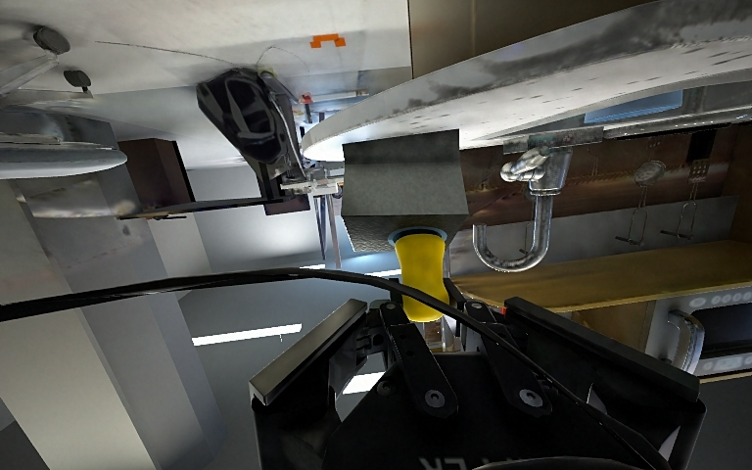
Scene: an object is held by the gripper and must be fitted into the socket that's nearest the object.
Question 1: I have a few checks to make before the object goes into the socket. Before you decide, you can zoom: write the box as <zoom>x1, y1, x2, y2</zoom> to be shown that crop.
<zoom>360, 200, 500, 340</zoom>
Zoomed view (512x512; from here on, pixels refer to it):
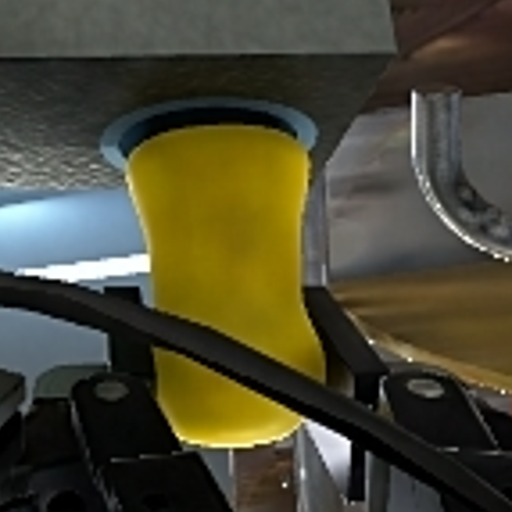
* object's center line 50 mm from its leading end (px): [234, 434]
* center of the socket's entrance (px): [205, 144]
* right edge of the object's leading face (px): [305, 146]
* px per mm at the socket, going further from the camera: 2.0
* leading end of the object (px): [214, 152]
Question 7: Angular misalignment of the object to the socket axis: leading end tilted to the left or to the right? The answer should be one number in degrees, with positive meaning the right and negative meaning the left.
-0.1
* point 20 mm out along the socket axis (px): [212, 244]
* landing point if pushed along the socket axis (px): [213, 136]
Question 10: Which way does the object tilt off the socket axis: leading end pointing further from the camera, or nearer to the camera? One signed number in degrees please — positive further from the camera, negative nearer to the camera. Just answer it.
-4.3
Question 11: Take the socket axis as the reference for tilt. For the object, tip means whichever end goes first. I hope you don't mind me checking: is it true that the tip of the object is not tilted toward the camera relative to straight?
No
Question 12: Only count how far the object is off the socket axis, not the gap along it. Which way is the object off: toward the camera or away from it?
Toward the camera, 3.7 mm.
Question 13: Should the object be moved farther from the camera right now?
Yes
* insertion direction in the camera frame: [0.01, -0.91, 0.41]
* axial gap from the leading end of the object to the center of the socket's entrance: 3.2 mm
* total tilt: 4.3°
